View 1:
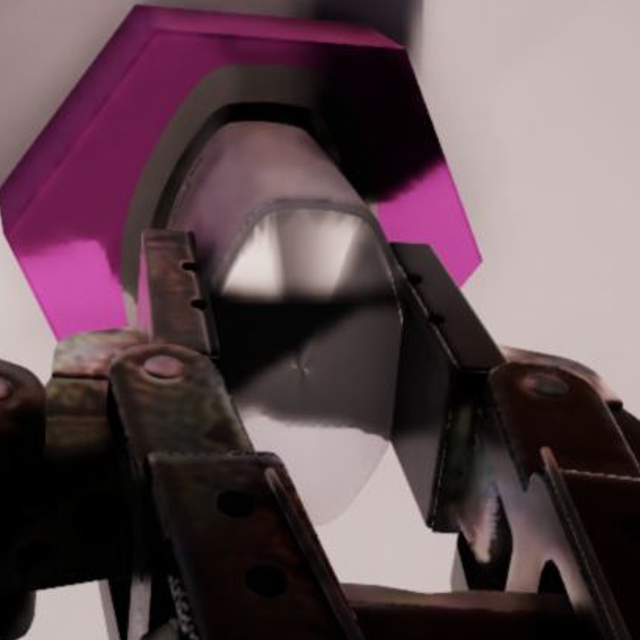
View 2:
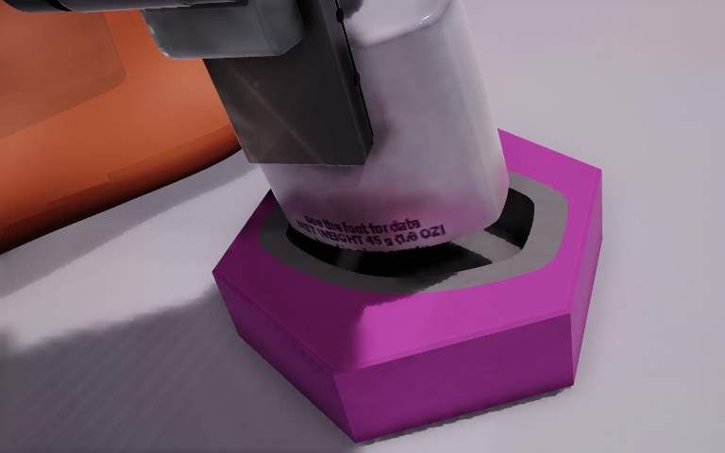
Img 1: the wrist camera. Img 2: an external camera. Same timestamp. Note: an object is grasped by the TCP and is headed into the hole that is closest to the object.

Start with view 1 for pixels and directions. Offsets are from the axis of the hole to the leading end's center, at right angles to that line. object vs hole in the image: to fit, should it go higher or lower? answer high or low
low

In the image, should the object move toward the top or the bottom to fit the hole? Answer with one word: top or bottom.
bottom

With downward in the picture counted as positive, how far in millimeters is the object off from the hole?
-1.1 mm

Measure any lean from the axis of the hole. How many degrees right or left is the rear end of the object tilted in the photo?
7° left.

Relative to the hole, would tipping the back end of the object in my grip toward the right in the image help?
Yes

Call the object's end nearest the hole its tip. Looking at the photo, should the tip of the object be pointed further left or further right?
It should be pointed further left.

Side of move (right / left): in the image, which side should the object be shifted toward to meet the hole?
Right

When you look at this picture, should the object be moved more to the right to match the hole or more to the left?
right

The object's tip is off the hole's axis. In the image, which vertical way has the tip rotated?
Down
